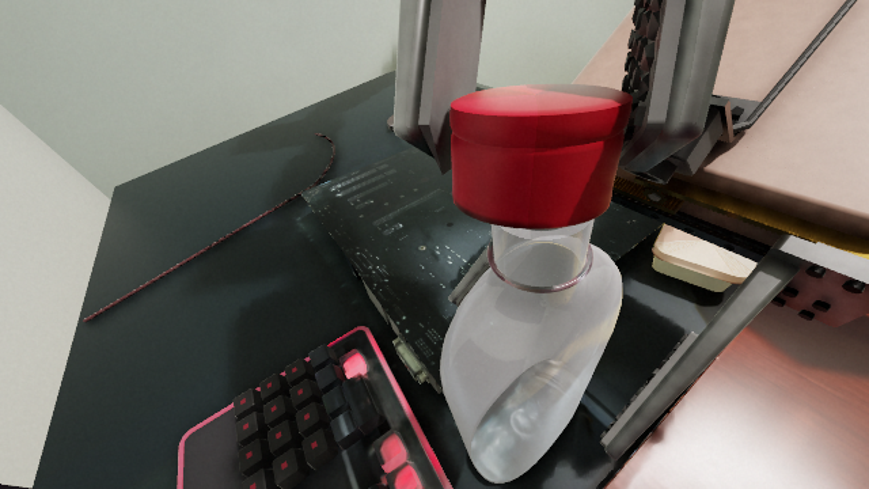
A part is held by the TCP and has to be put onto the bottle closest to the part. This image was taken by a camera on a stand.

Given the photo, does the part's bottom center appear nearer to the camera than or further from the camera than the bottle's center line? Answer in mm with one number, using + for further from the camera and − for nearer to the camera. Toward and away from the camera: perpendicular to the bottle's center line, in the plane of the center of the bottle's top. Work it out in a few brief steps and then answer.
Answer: Bottom at [526, 191], bottle at [540, 204]
Gap along the axis ≈ 12.2 mm
Pushed straight on, it lands at [525, 234]
Its miss has a component of 30.0 px nearer to the camera
Scale that way ≈ 2.78 px/mm
Offset = 30.0 / 2.78 = 10.8 mm
Answer: -10.8

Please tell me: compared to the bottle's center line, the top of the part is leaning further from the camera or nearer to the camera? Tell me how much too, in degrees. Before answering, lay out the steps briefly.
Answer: If it were straight, the part would be seen about 53° from end-on
It's seen about 66° from end-on
Its top leans 66 - 53 = 13° further from the camera, so its bottom points nearer to the camera
Answer: further, 13°

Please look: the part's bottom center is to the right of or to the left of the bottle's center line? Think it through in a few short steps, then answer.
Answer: Bottom at [526, 191], bottle at [540, 204]
Gap along the axis ≈ 12.2 mm
Pushed straight on, it lands at [525, 234]
Its miss has a component of 14.1 px to the left
Scale that way ≈ 4.36 px/mm
Offset = 14.1 / 4.36 = 3.2 mm
Answer: left

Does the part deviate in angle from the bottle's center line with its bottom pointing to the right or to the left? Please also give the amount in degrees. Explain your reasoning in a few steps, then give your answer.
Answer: Bottom at [526, 191]
10 mm back along its center line: [530, 141]
If it were straight, that would be at [526, 146]
The difference has a component of 3.2 px to the right
At about 5.7 px/mm, that's 3.2 / 5.7 = 0.6 mm
Its top leans asin(0.6 / 10) = 3° that way, so its bottom points to the left
Answer: left, 3°

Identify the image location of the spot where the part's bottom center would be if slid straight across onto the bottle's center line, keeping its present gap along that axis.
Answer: [543, 161]
